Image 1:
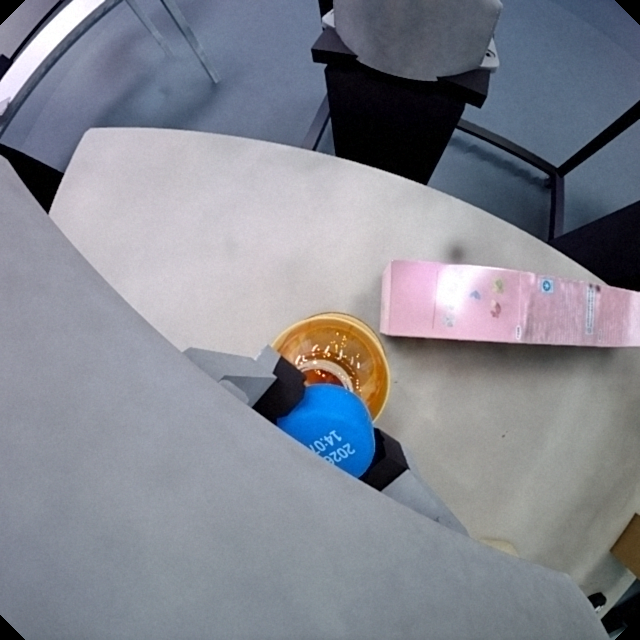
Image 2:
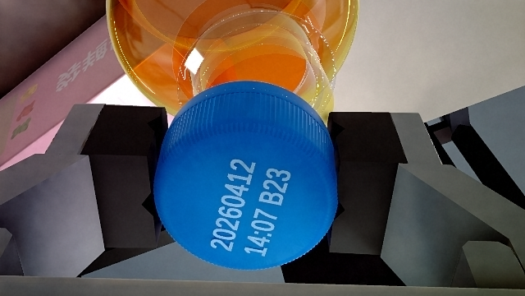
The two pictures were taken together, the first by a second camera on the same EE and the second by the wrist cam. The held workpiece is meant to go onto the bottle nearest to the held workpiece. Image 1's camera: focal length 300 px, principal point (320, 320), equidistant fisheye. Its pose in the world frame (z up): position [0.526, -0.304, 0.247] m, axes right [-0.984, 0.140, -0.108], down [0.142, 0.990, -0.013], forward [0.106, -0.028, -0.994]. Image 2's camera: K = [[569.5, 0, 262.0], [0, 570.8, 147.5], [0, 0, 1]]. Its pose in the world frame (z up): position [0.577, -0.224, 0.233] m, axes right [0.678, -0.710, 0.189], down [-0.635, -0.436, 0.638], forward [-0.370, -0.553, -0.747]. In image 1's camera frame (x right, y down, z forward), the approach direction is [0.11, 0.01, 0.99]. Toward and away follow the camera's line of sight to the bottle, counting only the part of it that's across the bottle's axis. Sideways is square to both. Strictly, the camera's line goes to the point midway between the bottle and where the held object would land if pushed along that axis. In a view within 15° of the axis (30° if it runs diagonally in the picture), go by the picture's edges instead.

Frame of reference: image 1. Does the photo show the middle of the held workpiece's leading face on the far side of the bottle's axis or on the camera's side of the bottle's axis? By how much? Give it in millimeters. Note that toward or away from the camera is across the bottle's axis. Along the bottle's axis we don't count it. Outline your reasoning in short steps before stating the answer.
Image 1: leading end at (323, 425), bottle at (316, 399)
Image 2: leading end at (248, 155), bottle at (261, 95)
Let g be the gap along the axis, d the offset away from image 1's camera, and s the offset to the right in image 1
s ≈ 5.1 mm
In image 1 it looks 6.0 mm out along the axis: 0.28 g + 0.96 d - 0.08 s = 6.0
In image 2 it looks 8.8 mm out along the axis: 0.6 g - 0.8 d + 0.04 s = 8.8
Solving: g = 16.7 mm, d = 1.8 mm
Answer: Far side, 1.8 mm
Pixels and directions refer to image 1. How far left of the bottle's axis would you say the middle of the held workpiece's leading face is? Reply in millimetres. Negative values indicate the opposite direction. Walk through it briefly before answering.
Leading end at (323, 425), bottle at (316, 399)
Gap along the axis ≈ 16.8 mm
Pushed straight on, it lands at (328, 409)
Its miss has a component of 14.6 px right
Scale that way ≈ 2.88 px/mm
Offset = 14.6 / 2.88 = 5.1 mm
Answer: -5.1
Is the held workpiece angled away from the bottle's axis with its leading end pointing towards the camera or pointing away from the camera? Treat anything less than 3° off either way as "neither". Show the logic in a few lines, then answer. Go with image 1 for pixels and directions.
Leading end at (323, 425)
10 mm back along its center line: (322, 445)
If it were straight, that would be at (319, 437)
The difference has a component of 7.3 px away from the camera
At about 3.42 px/mm, that's 7.3 / 3.42 = 2.1 mm
Its tail end leans asin(2.1 / 10) = 12° that way, so its leading end points towards the camera
Answer: Towards
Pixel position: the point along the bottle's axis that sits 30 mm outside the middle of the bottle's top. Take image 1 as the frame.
(301, 428)
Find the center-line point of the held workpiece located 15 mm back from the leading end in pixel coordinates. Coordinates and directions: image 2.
(244, 210)
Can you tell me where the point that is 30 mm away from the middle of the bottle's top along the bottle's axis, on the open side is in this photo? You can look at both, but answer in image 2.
(298, 207)
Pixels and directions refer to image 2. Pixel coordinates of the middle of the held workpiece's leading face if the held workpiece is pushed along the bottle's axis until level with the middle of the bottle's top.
(233, 97)
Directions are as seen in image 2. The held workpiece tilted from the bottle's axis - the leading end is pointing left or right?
Right
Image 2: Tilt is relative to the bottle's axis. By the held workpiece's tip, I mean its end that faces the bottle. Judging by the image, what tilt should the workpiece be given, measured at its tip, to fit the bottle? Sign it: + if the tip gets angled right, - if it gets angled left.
-10°
